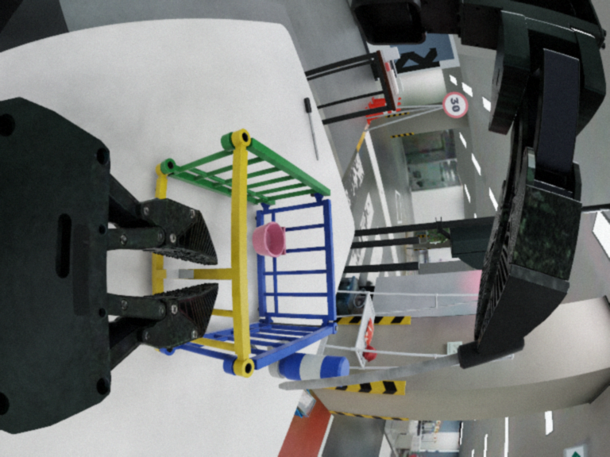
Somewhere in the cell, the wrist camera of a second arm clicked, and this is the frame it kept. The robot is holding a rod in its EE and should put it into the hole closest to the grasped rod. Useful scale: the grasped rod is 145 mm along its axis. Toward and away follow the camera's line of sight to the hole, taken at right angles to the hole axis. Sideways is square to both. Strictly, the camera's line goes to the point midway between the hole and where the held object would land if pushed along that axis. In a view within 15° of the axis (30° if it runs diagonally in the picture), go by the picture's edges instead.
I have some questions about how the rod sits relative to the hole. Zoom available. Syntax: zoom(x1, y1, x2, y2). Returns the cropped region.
zoom(210, 310, 330, 430)
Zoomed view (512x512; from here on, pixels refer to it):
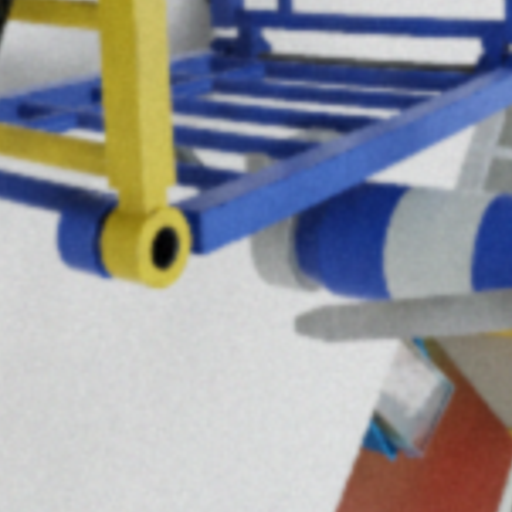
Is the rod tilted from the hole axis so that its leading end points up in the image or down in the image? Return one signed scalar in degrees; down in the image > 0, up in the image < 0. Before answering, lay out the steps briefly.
Leading end at (300, 324)
30 mm back along its center line: (475, 312)
If it were straight, that would be at (483, 354)
The difference has a component of 41.2 px up in the image
At about 6.8 px/mm, that's 41.2 / 6.8 = 6.1 mm
Its rear end leans asin(6.1 / 30) = 12° that way, so its leading end points down in the image
So: 12
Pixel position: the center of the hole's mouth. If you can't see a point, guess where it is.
(165, 248)
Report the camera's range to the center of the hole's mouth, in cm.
20.3 cm
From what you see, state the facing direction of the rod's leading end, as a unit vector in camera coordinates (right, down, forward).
[-0.85, 0.33, 0.40]
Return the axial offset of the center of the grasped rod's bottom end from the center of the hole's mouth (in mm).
24.7
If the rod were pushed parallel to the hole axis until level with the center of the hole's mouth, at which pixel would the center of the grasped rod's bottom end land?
(171, 297)
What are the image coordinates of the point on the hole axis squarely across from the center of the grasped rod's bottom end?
(295, 273)
